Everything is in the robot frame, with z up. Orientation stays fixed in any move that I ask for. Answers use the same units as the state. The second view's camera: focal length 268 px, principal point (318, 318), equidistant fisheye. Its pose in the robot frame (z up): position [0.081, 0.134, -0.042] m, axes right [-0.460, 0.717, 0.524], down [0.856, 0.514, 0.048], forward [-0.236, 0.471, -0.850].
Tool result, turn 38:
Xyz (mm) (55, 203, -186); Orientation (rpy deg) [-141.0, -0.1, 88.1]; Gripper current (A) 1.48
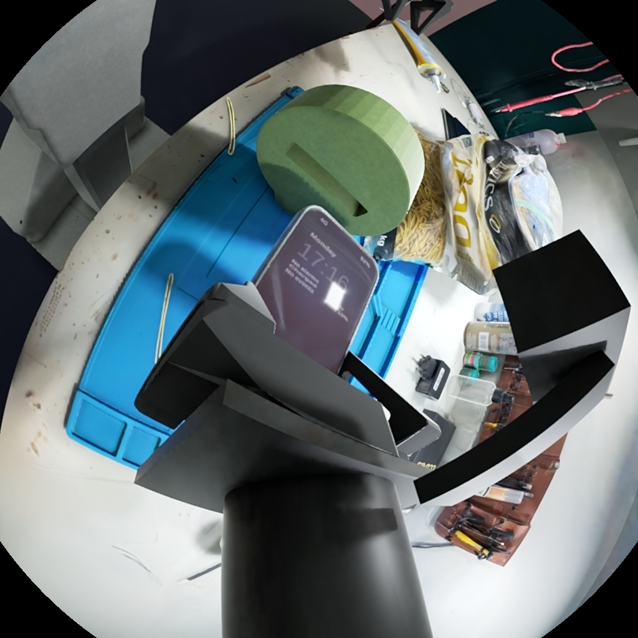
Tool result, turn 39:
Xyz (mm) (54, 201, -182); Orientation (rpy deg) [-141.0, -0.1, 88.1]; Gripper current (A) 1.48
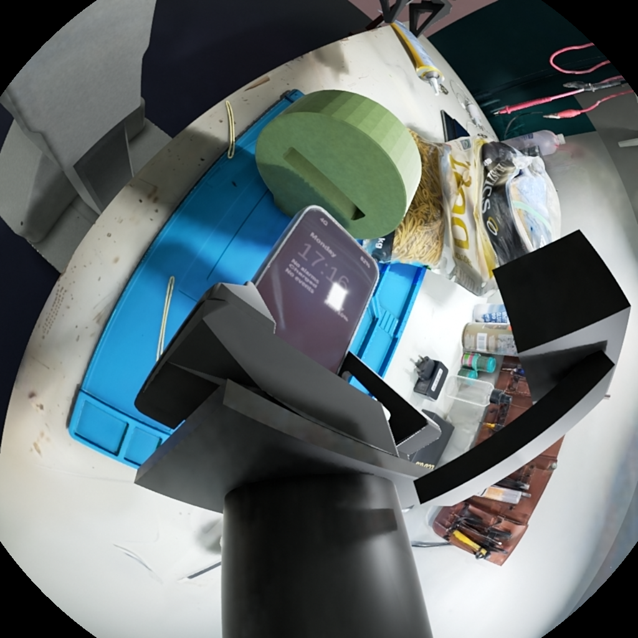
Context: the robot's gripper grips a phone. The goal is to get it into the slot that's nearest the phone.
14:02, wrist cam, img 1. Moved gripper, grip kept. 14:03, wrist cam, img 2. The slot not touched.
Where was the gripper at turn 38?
(55, 203, -186)
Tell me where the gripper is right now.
(54, 201, -182)
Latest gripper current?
1.48 A
